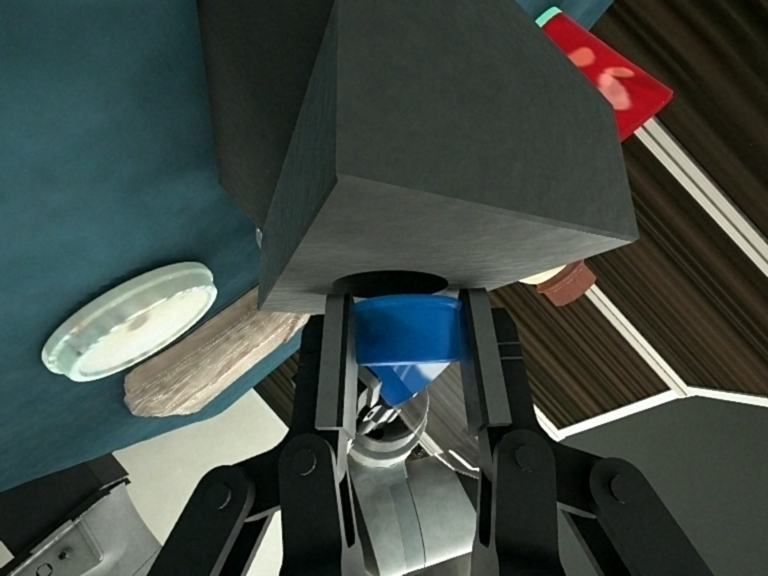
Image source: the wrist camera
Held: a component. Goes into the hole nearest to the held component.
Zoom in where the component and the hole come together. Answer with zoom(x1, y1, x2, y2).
zoom(290, 200, 520, 430)
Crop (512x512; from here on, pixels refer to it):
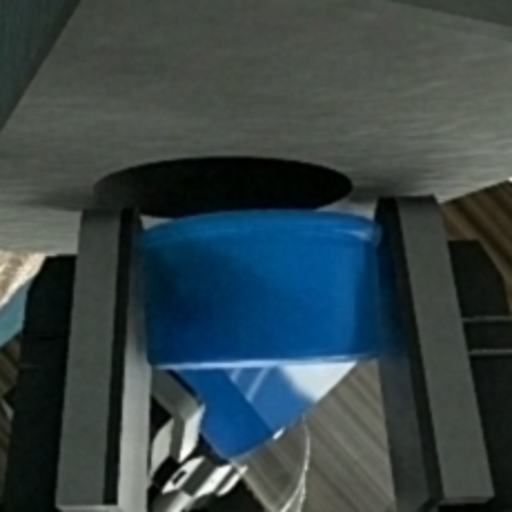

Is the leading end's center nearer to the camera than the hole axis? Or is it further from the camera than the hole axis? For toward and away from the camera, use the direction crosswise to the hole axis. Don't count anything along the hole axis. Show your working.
Leading end at [258, 231], hole at [222, 193]
Gap along the axis ≈ 4.8 mm
Pushed straight in, it lands at [257, 196]
Its miss has a component of 3.7 px further from the camera
Scale that way ≈ 1.81 px/mm
Offset = 3.7 / 1.81 = 2.0 mm
Answer: further
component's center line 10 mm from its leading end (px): [261, 305]
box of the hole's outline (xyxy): [91, 156, 352, 220]
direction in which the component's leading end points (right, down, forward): [-0.02, -0.97, 0.24]
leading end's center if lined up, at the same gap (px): [223, 228]
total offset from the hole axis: 5.1 mm
